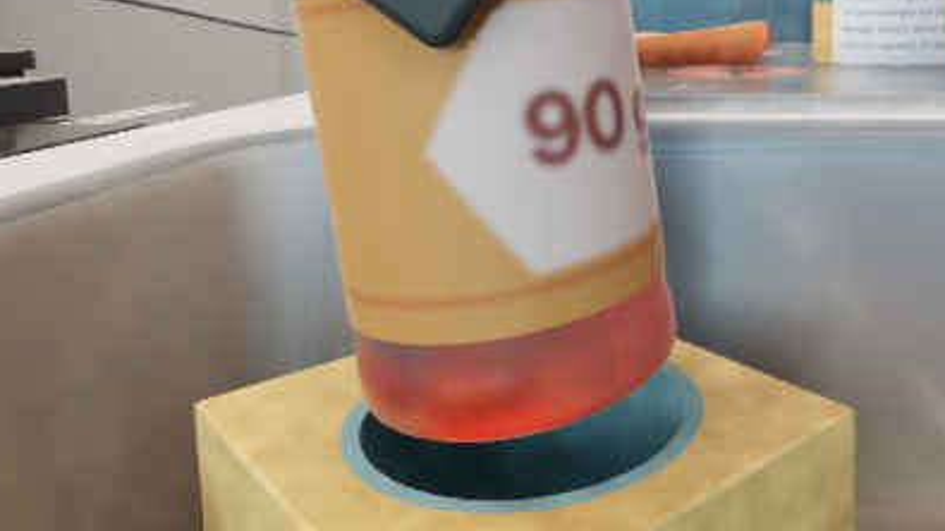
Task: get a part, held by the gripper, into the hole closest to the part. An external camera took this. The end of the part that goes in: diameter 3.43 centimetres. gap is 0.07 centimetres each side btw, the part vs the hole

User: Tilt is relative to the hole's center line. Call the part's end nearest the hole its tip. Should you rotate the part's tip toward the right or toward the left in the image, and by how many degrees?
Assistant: Toward the left, 6.8°
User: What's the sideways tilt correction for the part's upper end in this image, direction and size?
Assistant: Right, 6.8°
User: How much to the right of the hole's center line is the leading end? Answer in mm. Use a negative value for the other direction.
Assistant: 0.0
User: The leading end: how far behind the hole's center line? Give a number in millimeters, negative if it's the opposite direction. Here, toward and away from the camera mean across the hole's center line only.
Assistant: -0.2
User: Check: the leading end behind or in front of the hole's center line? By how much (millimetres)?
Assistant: 0.2 mm in front
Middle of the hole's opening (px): (527, 407)
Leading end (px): (526, 369)
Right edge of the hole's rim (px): (684, 393)
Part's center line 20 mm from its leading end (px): (498, 194)
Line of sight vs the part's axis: 67.7 degrees
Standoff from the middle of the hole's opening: 4.5 mm
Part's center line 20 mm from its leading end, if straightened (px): (520, 192)
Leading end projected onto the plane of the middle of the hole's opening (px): (527, 408)
